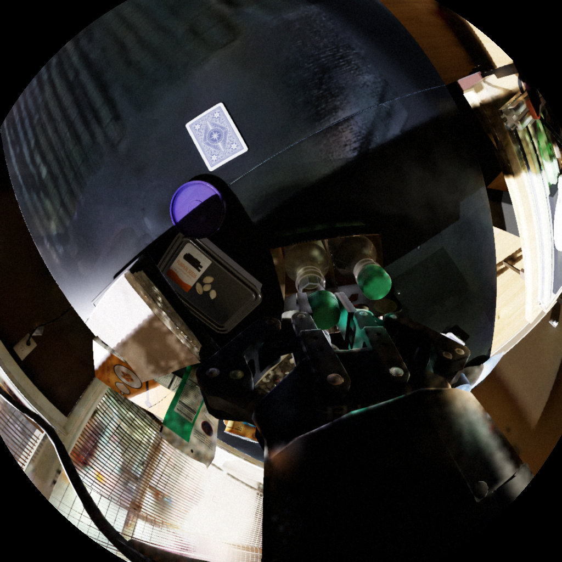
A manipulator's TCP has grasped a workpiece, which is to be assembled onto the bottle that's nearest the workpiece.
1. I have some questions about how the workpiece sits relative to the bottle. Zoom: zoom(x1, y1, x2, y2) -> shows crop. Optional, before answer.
zoom(270, 260, 370, 360)
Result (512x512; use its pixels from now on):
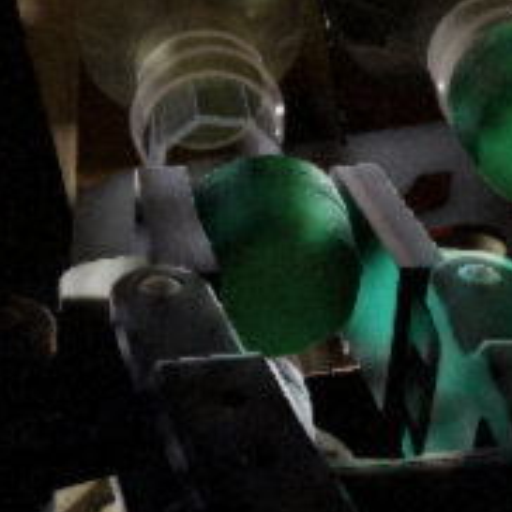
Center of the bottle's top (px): (217, 174)
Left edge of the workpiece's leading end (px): (178, 237)
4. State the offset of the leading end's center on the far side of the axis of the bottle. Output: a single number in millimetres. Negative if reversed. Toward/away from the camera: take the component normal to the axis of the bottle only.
6.6
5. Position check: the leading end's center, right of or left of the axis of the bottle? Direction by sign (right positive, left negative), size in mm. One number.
5.0
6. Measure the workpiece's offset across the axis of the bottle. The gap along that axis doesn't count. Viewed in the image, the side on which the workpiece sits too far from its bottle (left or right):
Right
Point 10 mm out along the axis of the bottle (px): (223, 208)
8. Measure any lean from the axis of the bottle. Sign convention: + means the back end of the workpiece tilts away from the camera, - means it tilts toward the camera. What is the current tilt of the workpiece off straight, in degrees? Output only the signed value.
+9
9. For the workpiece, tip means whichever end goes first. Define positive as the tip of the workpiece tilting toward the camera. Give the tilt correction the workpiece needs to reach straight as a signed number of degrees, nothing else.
-9
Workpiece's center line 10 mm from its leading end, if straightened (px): (267, 256)
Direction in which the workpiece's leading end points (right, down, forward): [-0.01, -0.56, 0.83]
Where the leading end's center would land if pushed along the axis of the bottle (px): (256, 204)
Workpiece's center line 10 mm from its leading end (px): (270, 264)
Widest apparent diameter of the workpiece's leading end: 165 px
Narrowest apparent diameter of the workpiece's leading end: 124 px
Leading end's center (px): (259, 220)
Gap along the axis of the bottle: 4.7 mm
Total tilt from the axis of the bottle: 9°
